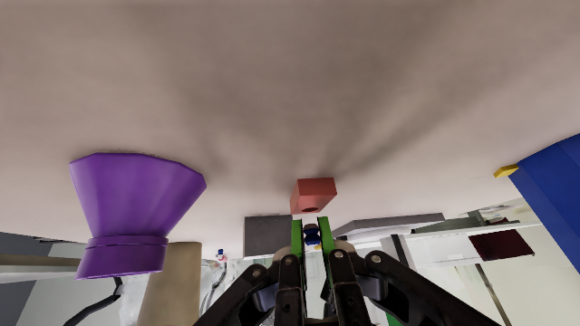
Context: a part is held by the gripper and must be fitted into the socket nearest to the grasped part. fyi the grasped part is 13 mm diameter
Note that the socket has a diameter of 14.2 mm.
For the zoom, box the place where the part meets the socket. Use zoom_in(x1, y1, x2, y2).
zoom_in(270, 180, 370, 280)
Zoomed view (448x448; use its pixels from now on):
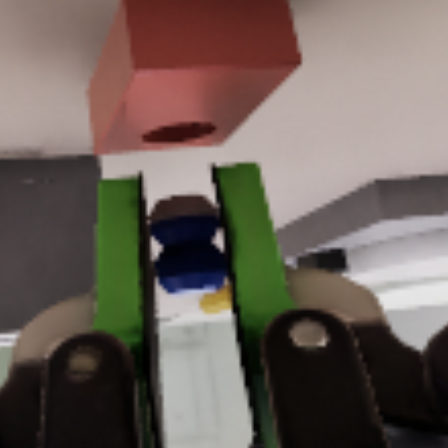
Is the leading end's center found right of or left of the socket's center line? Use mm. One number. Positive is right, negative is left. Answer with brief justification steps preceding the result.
Leading end at (180, 199), socket at (178, 133)
Gap along the axis ≈ 10.7 mm
Pushed straight in, it lands at (171, 142)
Its miss has a component of 8.1 px left
Scale that way ≈ 5.27 px/mm
Offset = 8.1 / 5.27 = 1.5 mm
Answer: -1.5
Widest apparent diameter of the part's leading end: 62 px
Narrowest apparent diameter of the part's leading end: 11 px
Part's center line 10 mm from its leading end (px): (189, 255)
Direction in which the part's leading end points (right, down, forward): [-0.11, -0.87, 0.48]
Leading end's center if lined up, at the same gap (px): (188, 192)
